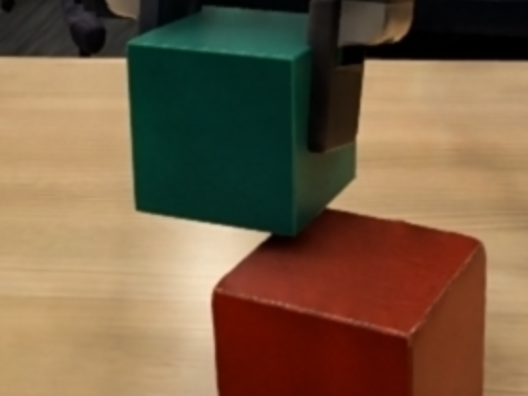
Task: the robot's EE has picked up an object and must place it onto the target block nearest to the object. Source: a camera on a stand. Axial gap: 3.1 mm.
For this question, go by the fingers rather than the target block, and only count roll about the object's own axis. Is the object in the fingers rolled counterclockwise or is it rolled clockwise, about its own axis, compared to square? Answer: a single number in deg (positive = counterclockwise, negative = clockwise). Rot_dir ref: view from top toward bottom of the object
5
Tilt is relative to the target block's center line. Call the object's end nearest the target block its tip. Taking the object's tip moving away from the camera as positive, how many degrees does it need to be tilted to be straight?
4°
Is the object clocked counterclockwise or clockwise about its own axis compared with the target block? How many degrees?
5 degrees counterclockwise
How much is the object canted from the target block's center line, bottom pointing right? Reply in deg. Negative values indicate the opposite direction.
-2
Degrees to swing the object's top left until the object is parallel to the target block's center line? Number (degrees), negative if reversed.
2
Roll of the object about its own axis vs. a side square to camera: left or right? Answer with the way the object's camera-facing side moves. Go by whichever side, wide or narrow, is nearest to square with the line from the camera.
left
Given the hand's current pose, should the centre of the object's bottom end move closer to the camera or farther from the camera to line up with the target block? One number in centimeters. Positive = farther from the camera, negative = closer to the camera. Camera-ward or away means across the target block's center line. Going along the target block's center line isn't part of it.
-3.25
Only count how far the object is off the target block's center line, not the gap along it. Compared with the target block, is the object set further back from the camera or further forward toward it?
Further back
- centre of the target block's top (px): (352, 261)
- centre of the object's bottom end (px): (249, 194)
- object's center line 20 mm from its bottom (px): (248, 122)
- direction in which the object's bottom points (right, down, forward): [0.01, 0.95, 0.31]
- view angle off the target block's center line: 62 degrees
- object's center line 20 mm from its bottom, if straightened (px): (245, 124)
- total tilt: 4 degrees
